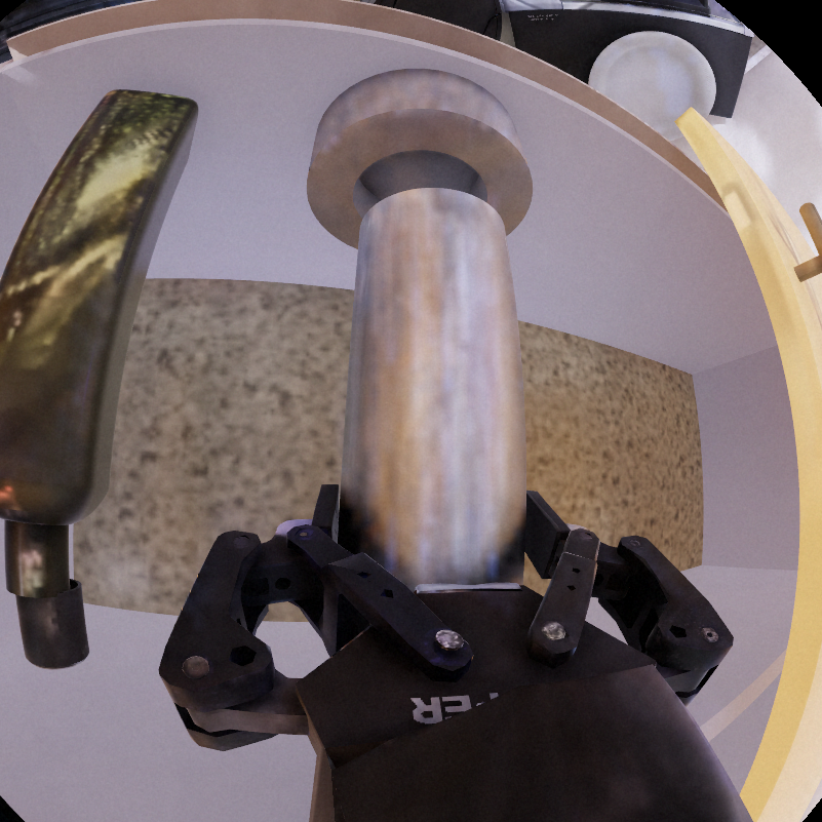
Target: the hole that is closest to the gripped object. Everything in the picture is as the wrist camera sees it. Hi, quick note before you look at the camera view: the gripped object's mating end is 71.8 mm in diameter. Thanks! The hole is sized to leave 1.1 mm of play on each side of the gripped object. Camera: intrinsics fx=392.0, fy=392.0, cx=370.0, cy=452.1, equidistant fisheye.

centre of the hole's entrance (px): (420, 199)
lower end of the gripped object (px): (432, 233)
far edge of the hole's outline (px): (423, 239)
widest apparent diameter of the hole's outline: 135 px
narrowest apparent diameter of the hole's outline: 89 px
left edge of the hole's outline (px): (354, 204)
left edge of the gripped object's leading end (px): (360, 236)
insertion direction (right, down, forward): [0.03, -0.99, 0.14]
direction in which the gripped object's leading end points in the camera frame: [0.03, -1.00, 0.07]
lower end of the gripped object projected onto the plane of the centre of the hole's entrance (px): (429, 188)
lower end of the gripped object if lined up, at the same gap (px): (422, 245)

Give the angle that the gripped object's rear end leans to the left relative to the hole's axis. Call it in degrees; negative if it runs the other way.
+1

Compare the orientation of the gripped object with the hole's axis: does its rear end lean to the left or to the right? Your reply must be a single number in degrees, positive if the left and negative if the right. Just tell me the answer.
+1

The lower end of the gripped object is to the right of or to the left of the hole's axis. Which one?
right

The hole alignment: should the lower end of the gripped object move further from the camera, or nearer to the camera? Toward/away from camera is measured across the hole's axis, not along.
further

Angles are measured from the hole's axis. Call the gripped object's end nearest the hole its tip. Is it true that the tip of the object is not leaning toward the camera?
No

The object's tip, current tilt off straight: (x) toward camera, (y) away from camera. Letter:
x
